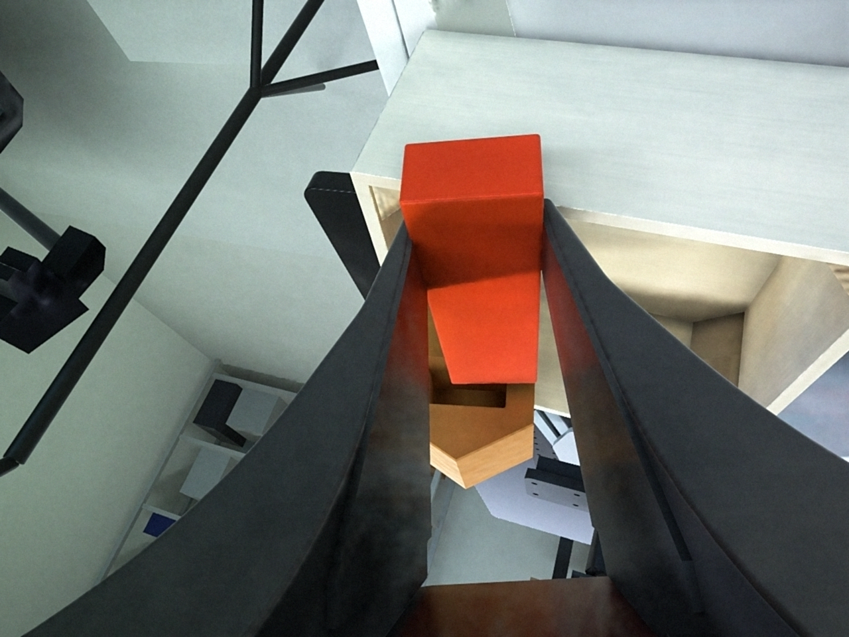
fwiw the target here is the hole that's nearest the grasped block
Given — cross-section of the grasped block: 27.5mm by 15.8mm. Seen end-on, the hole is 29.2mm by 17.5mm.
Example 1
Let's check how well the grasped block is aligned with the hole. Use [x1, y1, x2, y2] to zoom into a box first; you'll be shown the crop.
[360, 130, 680, 450]
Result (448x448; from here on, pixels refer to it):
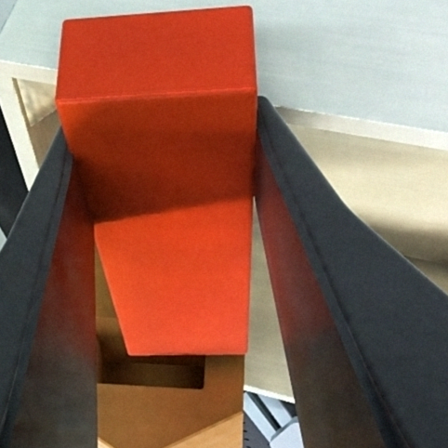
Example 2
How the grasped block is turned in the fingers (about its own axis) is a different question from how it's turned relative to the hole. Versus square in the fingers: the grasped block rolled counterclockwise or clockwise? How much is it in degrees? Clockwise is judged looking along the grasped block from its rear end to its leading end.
Clockwise, 5 deg
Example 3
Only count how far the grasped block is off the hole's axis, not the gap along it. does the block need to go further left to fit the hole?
yes
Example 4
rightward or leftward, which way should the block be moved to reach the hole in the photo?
leftward
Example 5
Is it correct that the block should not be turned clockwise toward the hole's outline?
No
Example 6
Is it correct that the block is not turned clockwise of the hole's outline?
Yes
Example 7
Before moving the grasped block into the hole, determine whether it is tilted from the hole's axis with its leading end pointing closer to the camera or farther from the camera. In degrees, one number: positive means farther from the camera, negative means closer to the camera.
+1
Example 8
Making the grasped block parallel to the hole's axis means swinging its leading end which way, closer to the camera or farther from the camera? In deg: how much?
Closer, 1 deg
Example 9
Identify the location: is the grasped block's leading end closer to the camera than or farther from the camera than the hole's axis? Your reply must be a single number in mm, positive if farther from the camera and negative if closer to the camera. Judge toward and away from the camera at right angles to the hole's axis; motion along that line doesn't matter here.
+2.4
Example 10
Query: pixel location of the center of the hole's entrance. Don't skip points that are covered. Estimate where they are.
[144, 351]
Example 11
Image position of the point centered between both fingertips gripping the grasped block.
[158, 122]
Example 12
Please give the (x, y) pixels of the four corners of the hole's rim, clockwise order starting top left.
[89, 316], [207, 321], [203, 389], [80, 382]
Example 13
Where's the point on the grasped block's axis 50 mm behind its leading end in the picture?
[173, 209]
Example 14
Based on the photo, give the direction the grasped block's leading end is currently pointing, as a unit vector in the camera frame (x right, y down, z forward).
[0.15, 0.48, 0.86]
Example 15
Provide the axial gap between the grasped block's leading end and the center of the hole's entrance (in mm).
6.0 mm
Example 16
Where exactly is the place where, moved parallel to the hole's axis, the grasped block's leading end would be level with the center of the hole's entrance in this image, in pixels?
[188, 335]
